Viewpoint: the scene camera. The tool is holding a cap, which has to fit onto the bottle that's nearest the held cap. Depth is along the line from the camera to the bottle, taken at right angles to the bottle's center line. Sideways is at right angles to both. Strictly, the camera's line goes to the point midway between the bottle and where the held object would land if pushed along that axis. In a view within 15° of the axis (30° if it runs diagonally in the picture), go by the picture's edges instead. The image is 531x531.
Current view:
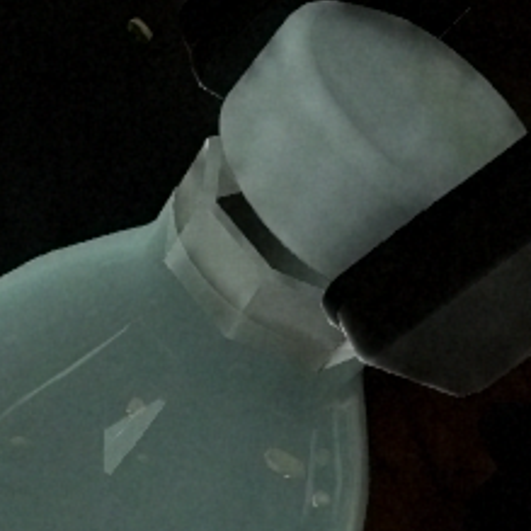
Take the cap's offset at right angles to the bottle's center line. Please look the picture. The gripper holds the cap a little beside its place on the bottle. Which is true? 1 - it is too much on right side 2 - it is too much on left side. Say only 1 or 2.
1

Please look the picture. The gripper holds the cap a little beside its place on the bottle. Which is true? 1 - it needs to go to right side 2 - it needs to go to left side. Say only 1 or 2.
2

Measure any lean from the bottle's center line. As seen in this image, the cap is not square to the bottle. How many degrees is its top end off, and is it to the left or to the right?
5 degrees, to the right

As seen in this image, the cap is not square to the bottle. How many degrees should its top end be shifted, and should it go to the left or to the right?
5 degrees, to the left

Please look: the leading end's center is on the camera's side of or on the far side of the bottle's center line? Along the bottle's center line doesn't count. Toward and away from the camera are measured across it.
far side

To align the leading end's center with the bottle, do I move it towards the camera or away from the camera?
towards

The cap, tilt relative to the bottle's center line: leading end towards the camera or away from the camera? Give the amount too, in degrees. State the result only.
towards, 3°

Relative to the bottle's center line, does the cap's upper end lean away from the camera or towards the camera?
away
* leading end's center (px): (351, 194)
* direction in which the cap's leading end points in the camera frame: [-0.56, 0.63, 0.54]
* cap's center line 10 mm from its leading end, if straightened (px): (406, 116)
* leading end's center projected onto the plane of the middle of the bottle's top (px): (334, 219)
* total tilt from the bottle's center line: 6°
